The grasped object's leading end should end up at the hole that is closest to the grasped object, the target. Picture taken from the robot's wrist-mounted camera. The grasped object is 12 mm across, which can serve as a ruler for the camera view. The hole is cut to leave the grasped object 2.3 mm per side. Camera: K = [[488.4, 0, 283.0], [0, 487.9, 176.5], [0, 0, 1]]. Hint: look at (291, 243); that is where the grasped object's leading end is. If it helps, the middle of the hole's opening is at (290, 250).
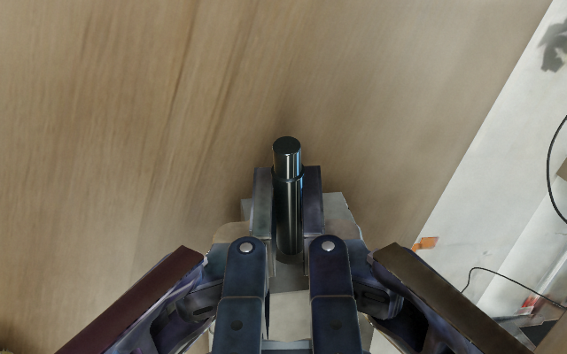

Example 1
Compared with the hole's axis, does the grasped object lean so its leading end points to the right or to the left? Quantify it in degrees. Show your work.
Leading end at (291, 243)
50 mm back along its center line: (287, 158)
If it were straight, that would be at (297, 139)
The difference has a component of 9.2 px to the left
At about 2.85 px/mm, that's 9.2 / 2.85 = 3.2 mm
Its tail end leans asin(3.2 / 50) = 4° that way, so its leading end points to the right
Answer: 4° right
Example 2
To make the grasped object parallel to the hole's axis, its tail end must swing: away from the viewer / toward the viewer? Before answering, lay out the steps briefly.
Leading end at (291, 243)
50 mm back along its center line: (287, 158)
If it were straight, that would be at (297, 139)
The difference has a component of 16.5 px toward the viewer
At about 1.45 px/mm, that's 16.5 / 1.45 = 11.4 mm
Its tail end leans asin(11.4 / 50) = 13° that way, so its leading end points away from the viewer
Answer: away
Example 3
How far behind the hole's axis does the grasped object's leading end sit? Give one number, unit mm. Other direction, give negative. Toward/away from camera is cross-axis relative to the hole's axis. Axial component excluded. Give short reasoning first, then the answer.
Leading end at (291, 243), hole at (290, 250)
Gap along the axis ≈ 3.4 mm
Pushed straight in, it lands at (291, 249)
Its miss has a component of 0.7 px away from the viewer
Scale that way ≈ 1.62 px/mm
Offset = 0.7 / 1.62 = 0.4 mm
Answer: 0.4
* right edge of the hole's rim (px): (309, 251)
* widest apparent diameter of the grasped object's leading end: 29 px
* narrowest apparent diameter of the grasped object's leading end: 23 px
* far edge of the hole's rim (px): (290, 237)
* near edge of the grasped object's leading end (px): (290, 255)
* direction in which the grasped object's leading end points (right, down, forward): [0.04, 0.68, 0.73]
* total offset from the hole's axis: 0.6 mm
